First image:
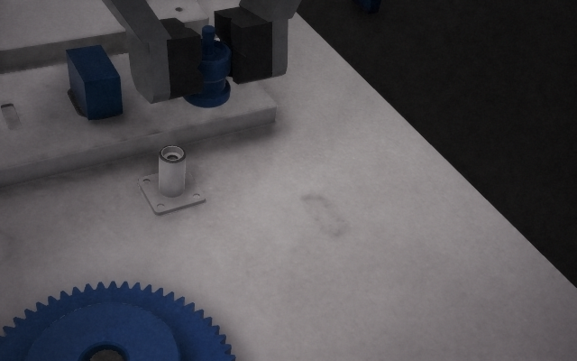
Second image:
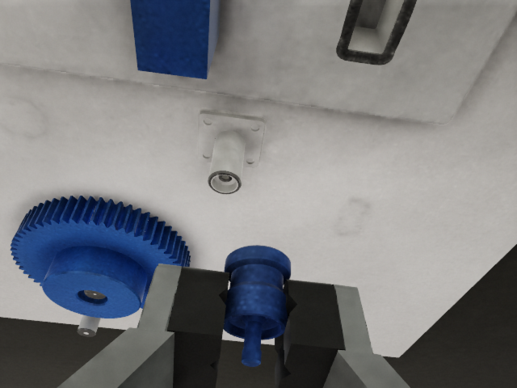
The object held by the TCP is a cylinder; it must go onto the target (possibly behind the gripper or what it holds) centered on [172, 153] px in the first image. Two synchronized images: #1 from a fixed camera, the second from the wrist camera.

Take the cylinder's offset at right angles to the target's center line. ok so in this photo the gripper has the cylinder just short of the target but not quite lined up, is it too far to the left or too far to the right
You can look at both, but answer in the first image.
too far to the right

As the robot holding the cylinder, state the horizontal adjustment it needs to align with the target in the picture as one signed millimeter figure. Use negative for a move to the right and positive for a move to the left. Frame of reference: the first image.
+9.3 mm

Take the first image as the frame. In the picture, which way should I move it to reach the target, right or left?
left

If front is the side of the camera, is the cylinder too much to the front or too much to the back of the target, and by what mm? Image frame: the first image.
Too much to the back, 3.1 mm.
